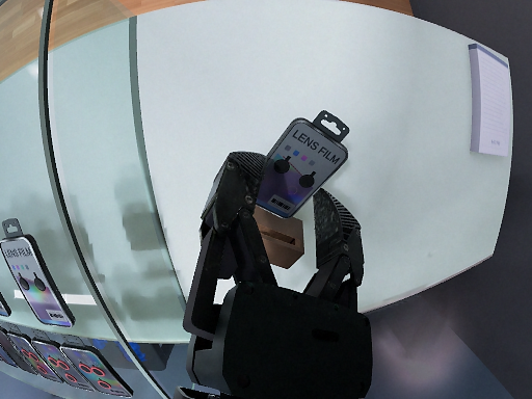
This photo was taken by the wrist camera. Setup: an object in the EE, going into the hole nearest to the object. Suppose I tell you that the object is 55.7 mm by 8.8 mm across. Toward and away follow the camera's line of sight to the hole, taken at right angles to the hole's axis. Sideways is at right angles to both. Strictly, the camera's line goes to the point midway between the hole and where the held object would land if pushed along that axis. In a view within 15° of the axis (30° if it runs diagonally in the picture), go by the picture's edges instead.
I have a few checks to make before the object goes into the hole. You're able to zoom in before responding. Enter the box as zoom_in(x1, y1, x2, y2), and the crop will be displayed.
zoom_in(190, 70, 420, 300)
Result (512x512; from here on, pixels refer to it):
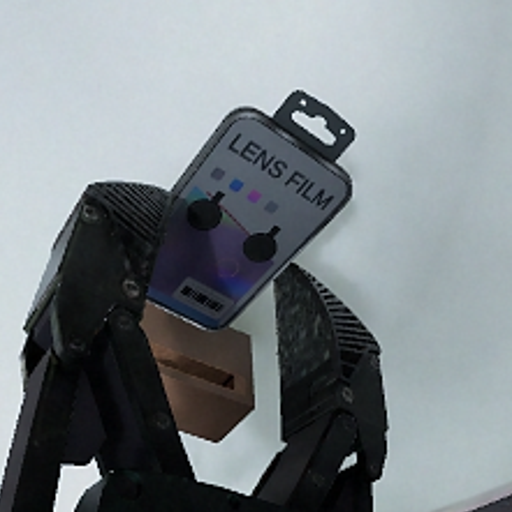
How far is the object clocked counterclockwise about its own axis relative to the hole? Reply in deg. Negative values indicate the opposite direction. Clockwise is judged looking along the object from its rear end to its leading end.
-1
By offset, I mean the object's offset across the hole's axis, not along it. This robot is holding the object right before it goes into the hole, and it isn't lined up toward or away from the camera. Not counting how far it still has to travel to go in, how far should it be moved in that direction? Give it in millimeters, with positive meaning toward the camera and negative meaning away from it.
+6.4 mm
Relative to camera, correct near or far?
Near
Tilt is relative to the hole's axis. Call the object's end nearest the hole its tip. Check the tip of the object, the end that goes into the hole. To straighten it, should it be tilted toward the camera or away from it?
Away from it
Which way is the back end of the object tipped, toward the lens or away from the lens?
Away from the lens
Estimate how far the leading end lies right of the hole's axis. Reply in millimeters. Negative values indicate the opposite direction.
-19.7
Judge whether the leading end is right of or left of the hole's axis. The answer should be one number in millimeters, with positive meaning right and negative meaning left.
-19.7
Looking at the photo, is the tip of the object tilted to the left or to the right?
To the left.
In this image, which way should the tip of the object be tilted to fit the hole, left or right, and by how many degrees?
Right, 5 degrees
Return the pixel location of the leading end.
(165, 305)
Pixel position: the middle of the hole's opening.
(179, 362)
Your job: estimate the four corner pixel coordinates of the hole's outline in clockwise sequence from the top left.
(122, 332), (234, 374), (234, 390), (119, 348)
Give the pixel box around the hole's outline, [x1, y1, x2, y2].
[119, 332, 234, 390]
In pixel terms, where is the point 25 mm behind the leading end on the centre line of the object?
(197, 267)
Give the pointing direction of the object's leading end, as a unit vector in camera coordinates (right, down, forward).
[-0.53, 0.63, 0.57]
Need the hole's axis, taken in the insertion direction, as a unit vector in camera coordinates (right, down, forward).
[-0.44, 0.66, 0.61]
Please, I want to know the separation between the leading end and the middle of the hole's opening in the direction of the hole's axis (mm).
16.4 mm
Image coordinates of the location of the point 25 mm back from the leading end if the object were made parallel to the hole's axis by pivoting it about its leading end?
(192, 265)
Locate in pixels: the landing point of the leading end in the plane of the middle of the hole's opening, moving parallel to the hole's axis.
(149, 328)
